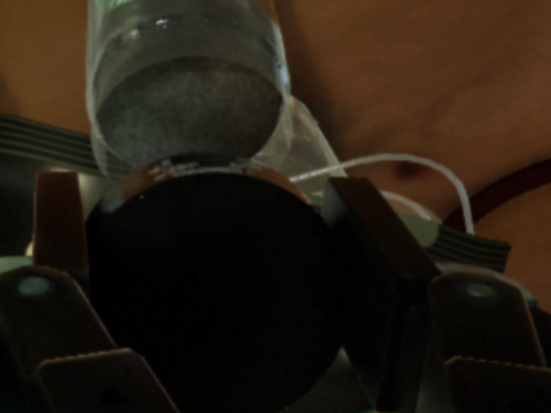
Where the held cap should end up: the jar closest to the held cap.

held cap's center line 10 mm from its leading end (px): (208, 300)
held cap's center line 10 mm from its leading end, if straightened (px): (205, 321)
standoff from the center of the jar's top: 43.9 mm
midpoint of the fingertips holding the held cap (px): (197, 223)
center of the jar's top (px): (188, 113)
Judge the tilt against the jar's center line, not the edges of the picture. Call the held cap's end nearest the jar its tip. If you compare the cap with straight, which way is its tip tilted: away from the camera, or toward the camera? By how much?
Away from the camera, 24 degrees
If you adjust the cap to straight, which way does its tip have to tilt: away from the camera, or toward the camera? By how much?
Toward the camera, 24 degrees
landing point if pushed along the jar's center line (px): (186, 119)
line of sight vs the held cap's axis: 23 deg
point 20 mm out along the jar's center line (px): (194, 177)
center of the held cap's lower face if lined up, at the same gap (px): (203, 270)
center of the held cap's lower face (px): (201, 276)
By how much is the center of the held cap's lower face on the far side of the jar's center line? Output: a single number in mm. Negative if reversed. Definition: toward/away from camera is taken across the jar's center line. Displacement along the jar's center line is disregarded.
1.6
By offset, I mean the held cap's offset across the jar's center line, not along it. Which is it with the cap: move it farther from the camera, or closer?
Move it closer to the camera, 1.6 mm.
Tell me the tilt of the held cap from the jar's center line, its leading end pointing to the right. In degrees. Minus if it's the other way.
-5
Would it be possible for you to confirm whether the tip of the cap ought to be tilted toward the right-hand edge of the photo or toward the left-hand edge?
It ought to be tilted toward the right-hand edge.
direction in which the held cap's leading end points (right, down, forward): [0.05, -0.27, 0.96]
